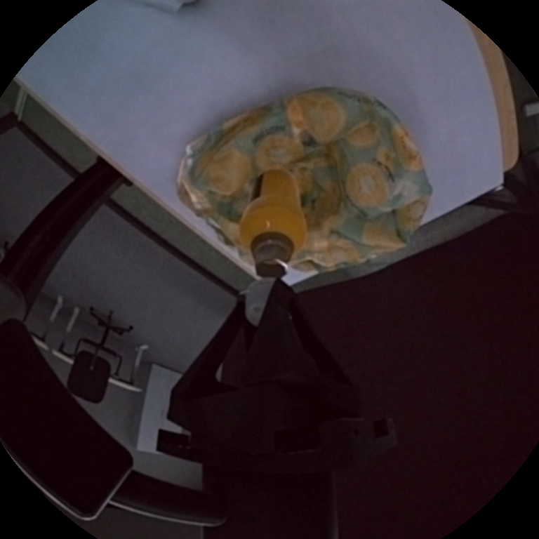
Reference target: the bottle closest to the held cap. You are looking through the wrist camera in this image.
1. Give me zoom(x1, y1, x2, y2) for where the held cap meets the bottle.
zoom(200, 230, 300, 330)
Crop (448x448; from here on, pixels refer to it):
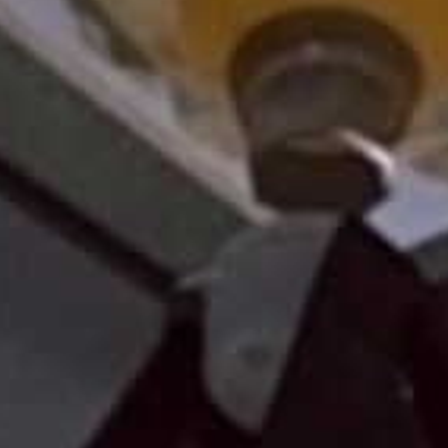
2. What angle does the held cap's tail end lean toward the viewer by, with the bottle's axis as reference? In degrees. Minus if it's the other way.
8.7
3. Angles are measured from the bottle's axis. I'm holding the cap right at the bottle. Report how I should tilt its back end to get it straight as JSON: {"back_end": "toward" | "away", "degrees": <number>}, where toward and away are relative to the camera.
{"back_end": "away", "degrees": 8.7}
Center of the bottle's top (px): (320, 181)
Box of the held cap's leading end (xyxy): [211, 212, 414, 351]
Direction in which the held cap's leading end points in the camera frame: [0.03, -0.65, 0.76]
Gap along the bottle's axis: 21 mm
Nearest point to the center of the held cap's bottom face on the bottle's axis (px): (315, 285)
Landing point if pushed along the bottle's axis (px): (317, 182)
